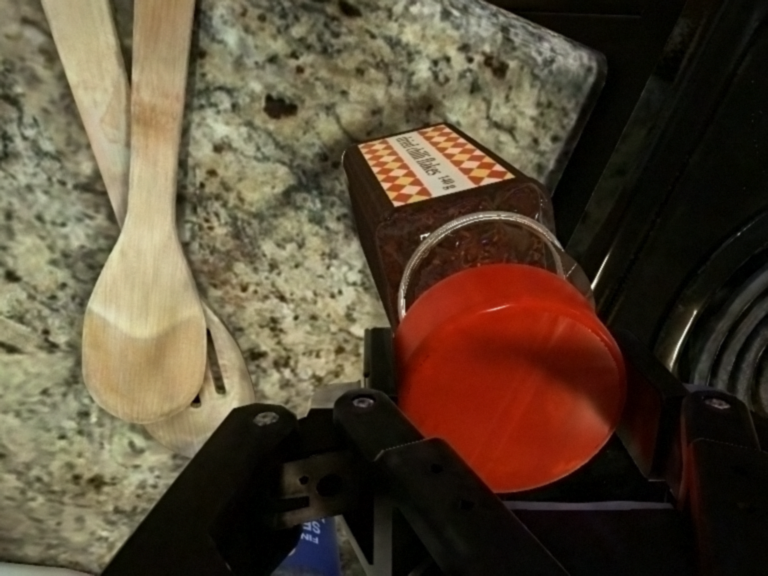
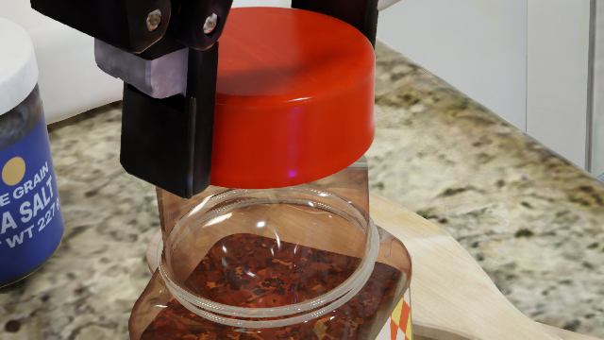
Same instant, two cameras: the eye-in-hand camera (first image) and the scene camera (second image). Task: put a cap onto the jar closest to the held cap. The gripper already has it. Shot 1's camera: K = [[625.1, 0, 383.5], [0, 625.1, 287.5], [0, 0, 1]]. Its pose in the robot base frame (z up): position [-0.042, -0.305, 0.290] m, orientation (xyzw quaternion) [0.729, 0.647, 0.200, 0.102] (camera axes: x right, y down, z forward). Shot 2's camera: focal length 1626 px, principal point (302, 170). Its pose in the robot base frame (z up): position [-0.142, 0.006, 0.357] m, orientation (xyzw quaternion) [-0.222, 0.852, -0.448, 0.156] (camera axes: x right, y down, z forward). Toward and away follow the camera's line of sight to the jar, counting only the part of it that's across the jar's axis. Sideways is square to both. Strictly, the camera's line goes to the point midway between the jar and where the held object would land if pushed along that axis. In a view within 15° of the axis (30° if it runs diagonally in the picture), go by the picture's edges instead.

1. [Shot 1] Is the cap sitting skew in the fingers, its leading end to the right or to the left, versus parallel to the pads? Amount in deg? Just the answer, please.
1° left
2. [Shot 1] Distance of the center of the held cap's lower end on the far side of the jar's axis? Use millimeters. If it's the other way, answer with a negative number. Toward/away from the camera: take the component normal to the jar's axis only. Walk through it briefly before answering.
Shot 1: leading end at (494, 358), jar at (509, 328)
Shot 2: leading end at (256, 133), jar at (261, 173)
Let g be the gap along the axis, d the offset away from shot 1's camera, and s the offset to the right in shot 1
s ≈ -7.8 mm
In shot 1 it looks 4.3 mm out along the axis: 0.57 g + 0.82 d + 0.03 s = 4.3
In shot 2 it looks 9.6 mm out along the axis: 0.83 g + 0.07 d - 0.55 s = 9.6
Solving: g = 6.3 mm, d = 1.1 mm
Answer: 1.1
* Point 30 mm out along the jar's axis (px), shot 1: (553, 389)
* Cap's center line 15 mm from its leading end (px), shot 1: (506, 390)
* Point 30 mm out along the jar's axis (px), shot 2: (250, 63)
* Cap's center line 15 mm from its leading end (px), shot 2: (256, 76)
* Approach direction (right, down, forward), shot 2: [0.07, 0.83, 0.55]
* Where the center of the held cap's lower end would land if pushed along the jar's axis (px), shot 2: (258, 155)
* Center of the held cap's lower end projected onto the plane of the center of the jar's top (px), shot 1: (487, 347)
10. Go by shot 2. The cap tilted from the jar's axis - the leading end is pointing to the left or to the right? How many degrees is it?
5° left
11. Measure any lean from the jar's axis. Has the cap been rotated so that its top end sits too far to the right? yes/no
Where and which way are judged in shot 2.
yes
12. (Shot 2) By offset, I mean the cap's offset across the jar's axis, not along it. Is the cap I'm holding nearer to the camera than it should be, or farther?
It's farther than it should be.
